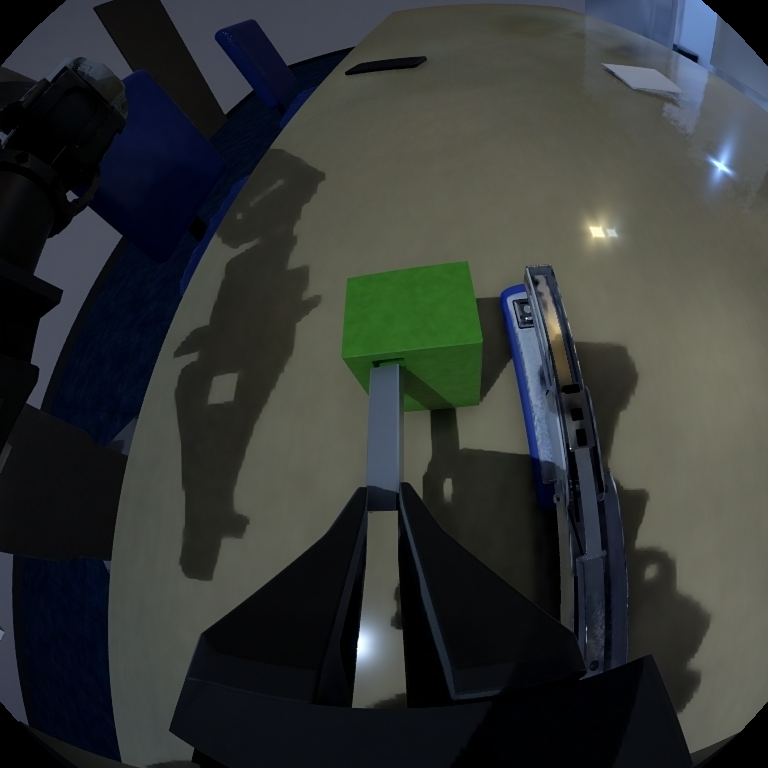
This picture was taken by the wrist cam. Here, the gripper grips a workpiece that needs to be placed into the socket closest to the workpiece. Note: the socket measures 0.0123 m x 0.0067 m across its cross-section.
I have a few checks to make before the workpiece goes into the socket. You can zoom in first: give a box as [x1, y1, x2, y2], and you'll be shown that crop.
[310, 320, 490, 500]
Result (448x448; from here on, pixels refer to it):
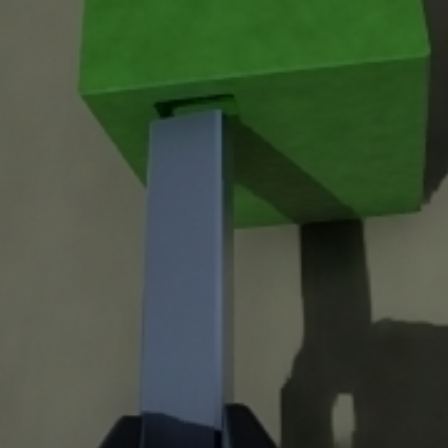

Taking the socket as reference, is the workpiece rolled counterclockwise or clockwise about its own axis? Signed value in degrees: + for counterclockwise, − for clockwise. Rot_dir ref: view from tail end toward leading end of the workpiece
+8

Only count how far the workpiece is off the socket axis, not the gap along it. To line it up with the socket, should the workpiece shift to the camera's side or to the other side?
the camera's side

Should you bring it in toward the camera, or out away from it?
In toward the camera

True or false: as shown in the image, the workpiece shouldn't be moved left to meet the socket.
True

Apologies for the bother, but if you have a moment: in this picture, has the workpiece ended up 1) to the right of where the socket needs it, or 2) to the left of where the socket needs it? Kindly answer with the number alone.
2

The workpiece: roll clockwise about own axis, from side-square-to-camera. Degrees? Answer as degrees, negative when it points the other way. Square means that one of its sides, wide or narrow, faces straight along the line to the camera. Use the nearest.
-21

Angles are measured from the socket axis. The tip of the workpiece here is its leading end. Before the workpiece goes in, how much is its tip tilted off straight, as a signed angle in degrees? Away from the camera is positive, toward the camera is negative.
+3°

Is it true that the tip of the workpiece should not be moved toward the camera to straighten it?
No

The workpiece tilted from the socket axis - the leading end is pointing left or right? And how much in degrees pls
Right, 1 degree
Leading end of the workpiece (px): (190, 124)
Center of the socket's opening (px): (197, 108)
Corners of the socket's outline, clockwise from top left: (151, 102), (233, 93), (241, 114), (163, 122)
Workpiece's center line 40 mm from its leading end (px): (186, 382)
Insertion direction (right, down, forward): [0.00, -0.91, 0.42]
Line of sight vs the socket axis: 62 degrees
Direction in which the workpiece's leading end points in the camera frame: [0.02, -0.88, 0.47]
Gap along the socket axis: 1 mm
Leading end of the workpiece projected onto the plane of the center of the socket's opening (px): (190, 117)
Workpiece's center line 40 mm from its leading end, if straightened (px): (191, 386)
